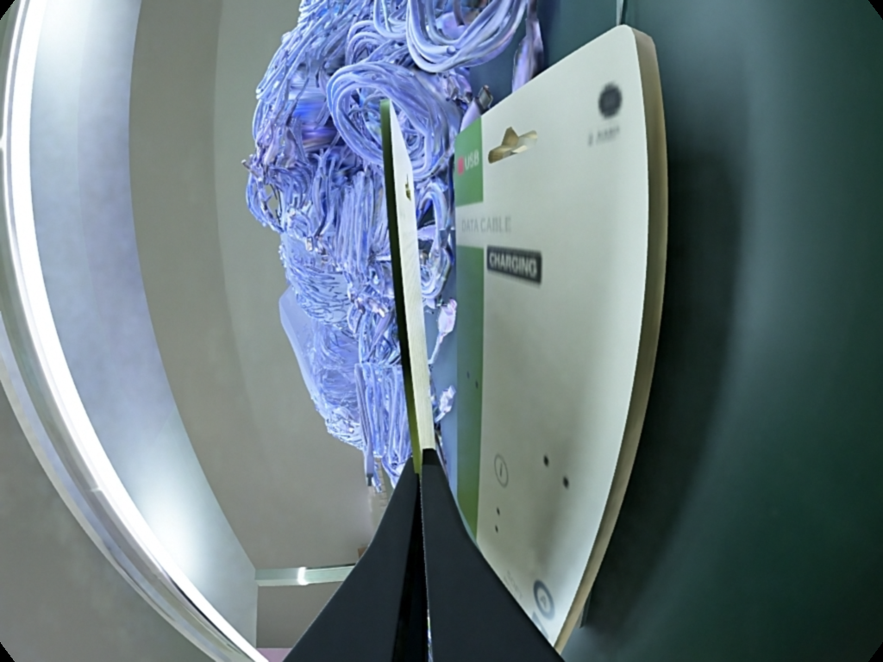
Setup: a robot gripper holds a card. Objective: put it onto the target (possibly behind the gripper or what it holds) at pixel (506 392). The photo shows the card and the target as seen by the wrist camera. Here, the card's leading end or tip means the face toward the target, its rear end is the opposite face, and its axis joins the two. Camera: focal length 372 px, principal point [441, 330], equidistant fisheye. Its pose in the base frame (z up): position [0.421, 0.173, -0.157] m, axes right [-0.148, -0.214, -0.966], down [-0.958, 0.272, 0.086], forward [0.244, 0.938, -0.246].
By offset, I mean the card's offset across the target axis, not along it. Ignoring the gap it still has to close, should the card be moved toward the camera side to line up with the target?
Yes

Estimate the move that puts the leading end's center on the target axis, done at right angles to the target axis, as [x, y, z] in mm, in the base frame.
[-2.1, -28.9, 0.0]

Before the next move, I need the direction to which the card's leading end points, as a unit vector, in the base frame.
[-0.07, -0.23, -0.97]

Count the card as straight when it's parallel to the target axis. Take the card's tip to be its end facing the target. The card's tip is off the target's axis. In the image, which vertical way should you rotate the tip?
Up

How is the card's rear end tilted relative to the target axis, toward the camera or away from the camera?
away

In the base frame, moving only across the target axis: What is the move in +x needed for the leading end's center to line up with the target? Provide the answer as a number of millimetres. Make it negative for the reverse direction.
-2

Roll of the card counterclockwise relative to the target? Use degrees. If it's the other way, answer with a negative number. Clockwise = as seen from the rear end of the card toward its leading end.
1

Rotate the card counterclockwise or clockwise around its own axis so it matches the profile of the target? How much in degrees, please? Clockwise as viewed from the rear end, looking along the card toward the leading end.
clockwise, 1°

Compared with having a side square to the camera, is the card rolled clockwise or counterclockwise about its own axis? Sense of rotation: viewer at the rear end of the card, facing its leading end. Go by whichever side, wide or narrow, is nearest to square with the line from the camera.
clockwise

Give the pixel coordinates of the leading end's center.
[426, 403]

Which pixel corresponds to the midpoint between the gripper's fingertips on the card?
[423, 464]

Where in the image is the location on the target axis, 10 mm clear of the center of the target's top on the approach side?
[476, 397]

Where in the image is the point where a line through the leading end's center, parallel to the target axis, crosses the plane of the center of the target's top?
[477, 396]
